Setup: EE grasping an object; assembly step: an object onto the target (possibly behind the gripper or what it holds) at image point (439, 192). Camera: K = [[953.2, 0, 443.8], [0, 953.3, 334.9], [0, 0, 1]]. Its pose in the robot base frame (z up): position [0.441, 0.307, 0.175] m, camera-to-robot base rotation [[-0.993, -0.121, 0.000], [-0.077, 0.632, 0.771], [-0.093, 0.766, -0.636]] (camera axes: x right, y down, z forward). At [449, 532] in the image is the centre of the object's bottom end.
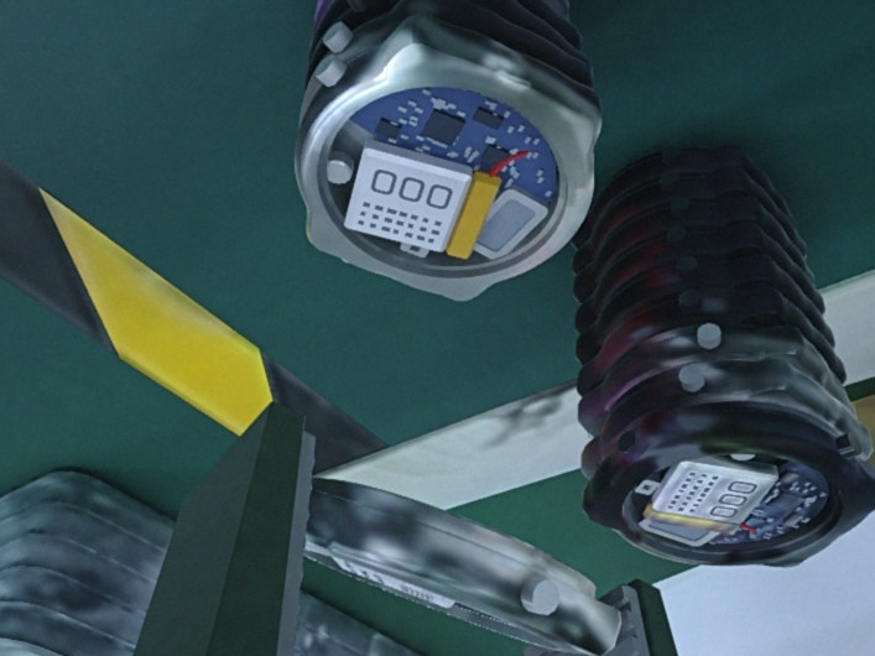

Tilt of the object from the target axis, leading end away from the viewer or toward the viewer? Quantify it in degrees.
21° toward
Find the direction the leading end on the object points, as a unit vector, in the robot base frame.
[-0.23, -0.35, -0.91]
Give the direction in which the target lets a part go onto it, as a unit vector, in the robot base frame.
[0.00, 0.00, -1.00]
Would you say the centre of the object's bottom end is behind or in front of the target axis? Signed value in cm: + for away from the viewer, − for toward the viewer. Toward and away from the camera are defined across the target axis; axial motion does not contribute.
2.31
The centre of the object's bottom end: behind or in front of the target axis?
Behind
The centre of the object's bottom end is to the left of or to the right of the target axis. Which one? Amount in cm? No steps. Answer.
0.72 cm right
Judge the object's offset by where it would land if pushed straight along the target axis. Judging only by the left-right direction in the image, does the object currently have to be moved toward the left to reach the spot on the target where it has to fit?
Yes
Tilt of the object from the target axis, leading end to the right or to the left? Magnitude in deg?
13° right
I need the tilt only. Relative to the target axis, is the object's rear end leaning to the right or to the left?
Left
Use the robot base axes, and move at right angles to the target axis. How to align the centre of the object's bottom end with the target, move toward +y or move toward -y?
-y
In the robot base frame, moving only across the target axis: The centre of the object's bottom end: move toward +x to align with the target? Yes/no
Yes
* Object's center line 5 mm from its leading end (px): [436, 567]
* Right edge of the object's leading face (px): [595, 587]
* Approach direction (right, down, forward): [0.09, -0.77, 0.64]
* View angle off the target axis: 42°
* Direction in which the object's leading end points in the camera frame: [0.34, -0.89, 0.30]
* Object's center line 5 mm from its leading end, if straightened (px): [445, 565]
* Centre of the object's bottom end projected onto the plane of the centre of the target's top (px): [472, 299]
